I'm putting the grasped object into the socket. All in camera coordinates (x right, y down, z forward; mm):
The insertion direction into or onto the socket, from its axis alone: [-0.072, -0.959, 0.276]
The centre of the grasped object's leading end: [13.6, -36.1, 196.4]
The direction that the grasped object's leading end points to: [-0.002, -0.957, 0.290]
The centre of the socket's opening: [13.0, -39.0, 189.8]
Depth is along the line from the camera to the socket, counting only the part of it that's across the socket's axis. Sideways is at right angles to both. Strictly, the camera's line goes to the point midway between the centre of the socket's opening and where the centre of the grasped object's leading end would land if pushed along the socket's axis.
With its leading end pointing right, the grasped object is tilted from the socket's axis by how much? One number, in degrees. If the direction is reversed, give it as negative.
4

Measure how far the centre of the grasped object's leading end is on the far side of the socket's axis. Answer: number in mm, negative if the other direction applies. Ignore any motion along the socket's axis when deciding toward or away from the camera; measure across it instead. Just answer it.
7.2

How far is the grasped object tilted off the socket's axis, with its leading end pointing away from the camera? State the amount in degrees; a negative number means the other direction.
1
